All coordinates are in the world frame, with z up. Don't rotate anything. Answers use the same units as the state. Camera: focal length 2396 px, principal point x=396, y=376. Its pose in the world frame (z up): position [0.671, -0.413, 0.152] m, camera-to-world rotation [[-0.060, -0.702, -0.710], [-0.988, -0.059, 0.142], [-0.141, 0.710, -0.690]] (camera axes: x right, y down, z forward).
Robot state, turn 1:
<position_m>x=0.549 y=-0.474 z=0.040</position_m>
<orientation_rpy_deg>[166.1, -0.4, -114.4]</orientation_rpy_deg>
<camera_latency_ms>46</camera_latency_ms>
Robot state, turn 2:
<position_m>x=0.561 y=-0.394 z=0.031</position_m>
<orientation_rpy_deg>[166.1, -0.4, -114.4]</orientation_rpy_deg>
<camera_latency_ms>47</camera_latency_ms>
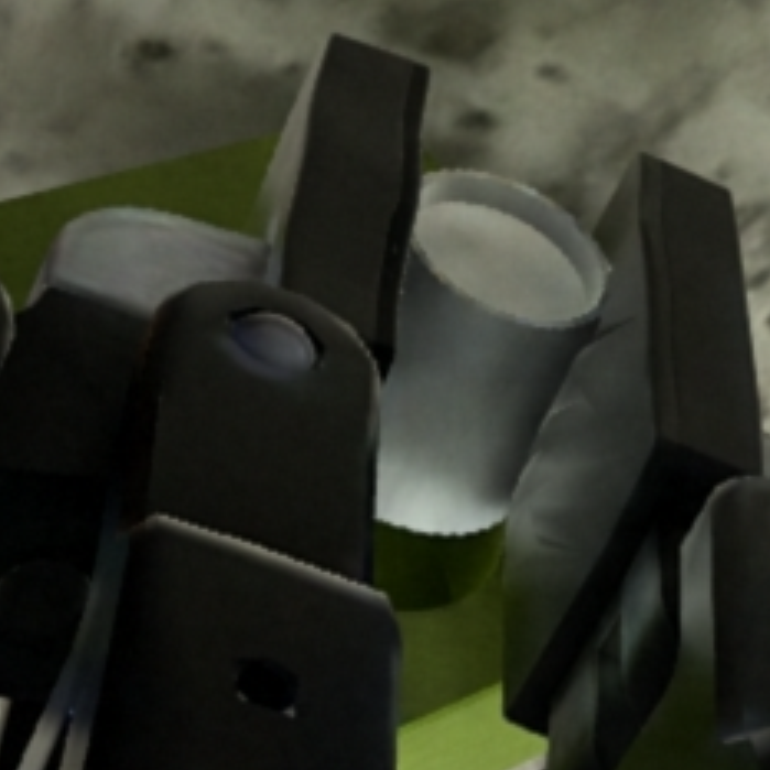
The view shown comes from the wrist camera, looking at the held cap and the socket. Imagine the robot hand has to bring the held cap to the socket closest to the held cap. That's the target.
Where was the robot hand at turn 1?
x=0.549 y=-0.474 z=0.040
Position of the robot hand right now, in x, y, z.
x=0.561 y=-0.394 z=0.031
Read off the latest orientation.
[166.1, -0.4, -114.4]
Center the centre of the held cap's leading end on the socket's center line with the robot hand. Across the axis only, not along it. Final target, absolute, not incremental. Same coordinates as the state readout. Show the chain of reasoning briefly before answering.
Now at x=0.561 y=-0.394 z=0.031
Move by x=0.000 y=-0.001 z=-0.002
x: 0.561 + 0.000 = 0.561
y: -0.394 - 0.001 = -0.395
z: 0.031 - 0.002 = 0.029
Final answer: x=0.561 y=-0.395 z=0.029
